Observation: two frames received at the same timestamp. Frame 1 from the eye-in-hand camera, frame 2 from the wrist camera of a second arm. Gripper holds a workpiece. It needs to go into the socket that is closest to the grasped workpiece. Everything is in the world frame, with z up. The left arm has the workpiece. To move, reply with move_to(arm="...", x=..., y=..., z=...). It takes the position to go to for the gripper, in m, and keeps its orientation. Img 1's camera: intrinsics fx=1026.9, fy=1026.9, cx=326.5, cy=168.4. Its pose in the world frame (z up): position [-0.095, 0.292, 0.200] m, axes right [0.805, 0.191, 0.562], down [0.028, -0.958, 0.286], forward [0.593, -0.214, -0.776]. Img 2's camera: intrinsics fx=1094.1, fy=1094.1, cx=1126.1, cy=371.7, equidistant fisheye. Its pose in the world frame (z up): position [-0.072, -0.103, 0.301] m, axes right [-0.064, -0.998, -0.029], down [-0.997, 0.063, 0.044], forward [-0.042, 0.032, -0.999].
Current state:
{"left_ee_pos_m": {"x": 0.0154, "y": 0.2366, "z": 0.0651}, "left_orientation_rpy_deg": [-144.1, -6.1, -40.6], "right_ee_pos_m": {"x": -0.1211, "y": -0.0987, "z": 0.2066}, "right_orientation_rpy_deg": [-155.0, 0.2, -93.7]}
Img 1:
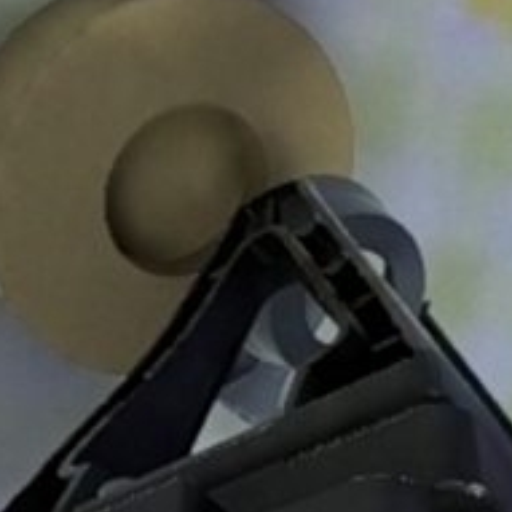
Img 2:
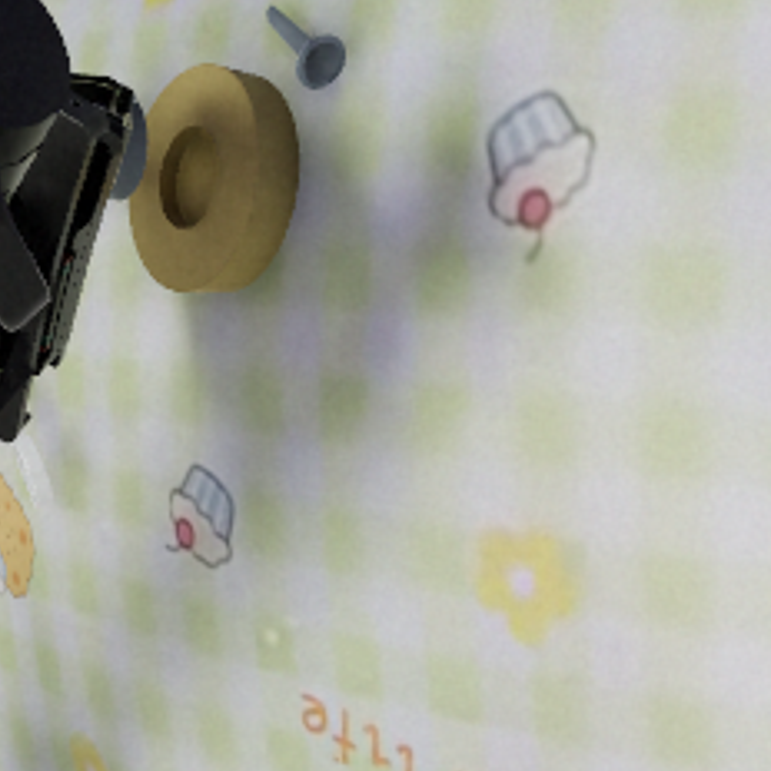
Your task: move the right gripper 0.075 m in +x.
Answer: move_to(arm="right", x=-0.0461, y=-0.0987, z=0.2066)
